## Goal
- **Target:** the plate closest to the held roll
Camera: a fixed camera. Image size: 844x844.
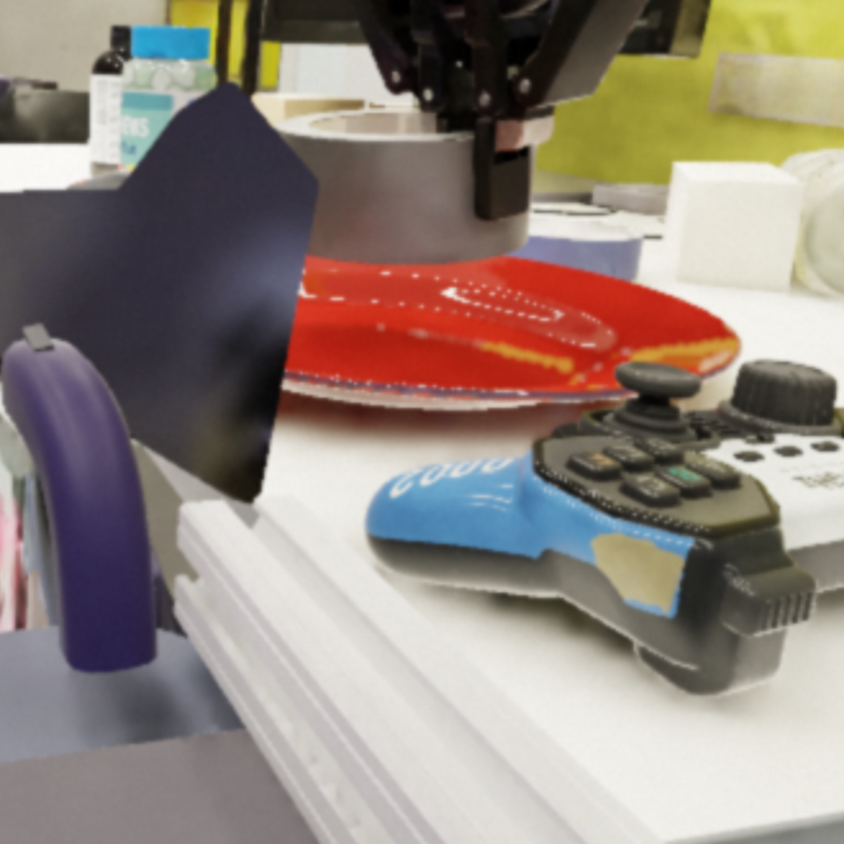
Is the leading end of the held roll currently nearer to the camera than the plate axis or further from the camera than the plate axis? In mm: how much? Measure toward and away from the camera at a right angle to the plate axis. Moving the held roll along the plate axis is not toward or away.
Unclear from this view: somewhere between 7 mm nearer and 14 mm further. A closer look or another angle would help.

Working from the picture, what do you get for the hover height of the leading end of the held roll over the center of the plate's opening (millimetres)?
24 mm

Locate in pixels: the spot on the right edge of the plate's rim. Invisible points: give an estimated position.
(721, 323)

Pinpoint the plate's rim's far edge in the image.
(396, 246)

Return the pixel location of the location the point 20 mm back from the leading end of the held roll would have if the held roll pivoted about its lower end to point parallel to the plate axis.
(402, 187)

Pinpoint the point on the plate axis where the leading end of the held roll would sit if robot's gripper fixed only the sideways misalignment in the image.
(396, 239)

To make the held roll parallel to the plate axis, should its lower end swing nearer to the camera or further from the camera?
nearer

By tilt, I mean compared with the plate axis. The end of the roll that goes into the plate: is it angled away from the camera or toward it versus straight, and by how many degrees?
Away from the camera, 4°

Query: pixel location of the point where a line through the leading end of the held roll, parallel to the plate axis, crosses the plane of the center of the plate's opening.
(392, 290)

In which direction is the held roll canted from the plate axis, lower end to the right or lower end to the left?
right

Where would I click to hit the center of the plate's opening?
(390, 295)
